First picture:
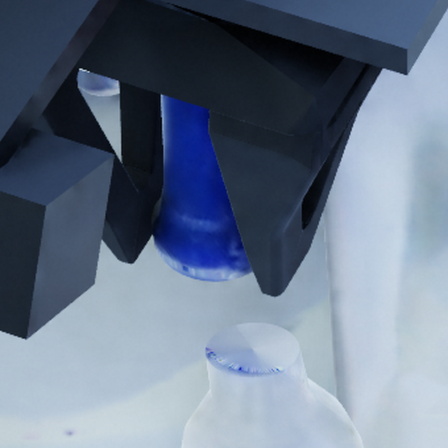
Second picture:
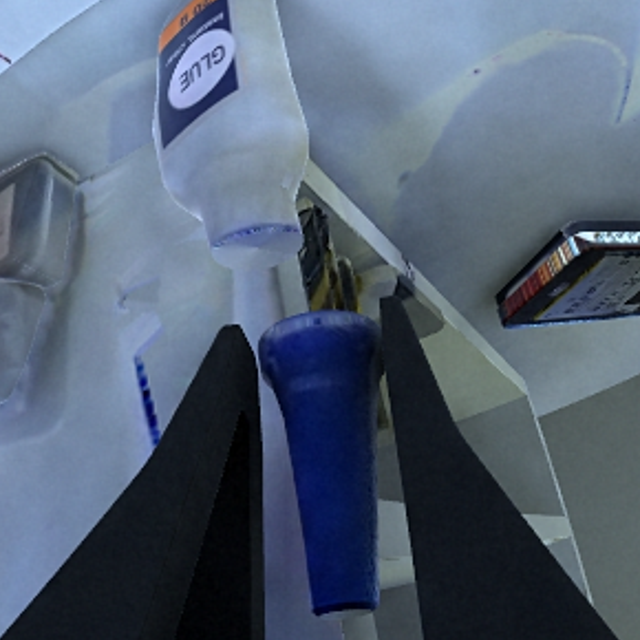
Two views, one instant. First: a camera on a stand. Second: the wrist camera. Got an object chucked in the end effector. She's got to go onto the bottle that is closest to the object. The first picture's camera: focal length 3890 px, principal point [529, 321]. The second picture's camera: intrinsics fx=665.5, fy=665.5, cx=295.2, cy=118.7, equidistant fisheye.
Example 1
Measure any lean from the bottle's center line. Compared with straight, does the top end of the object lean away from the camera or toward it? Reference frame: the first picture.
toward
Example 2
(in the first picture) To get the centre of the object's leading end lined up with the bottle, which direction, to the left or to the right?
right
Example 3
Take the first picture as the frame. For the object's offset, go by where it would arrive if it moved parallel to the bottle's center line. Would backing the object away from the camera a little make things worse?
Yes
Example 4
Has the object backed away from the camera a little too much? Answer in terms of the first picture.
Yes
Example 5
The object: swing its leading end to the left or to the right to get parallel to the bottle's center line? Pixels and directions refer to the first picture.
left
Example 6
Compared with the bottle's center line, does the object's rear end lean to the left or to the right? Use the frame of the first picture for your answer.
left
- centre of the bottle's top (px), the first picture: [252, 349]
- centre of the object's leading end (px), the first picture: [214, 240]
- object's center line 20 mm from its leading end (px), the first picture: [204, 163]
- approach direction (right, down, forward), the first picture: [0.02, 0.80, 0.60]
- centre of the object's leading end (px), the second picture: [321, 342]
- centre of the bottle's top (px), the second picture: [257, 248]
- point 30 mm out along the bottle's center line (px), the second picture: [280, 396]
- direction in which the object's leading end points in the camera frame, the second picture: [-0.07, -0.61, 0.79]
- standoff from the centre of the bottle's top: 20 mm
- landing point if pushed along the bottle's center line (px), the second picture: [302, 249]
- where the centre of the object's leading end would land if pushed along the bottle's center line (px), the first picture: [222, 327]
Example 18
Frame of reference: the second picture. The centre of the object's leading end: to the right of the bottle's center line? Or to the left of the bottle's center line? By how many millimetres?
right, 9 mm
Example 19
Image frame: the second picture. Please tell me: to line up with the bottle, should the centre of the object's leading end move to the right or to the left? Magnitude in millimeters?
left, 9 mm
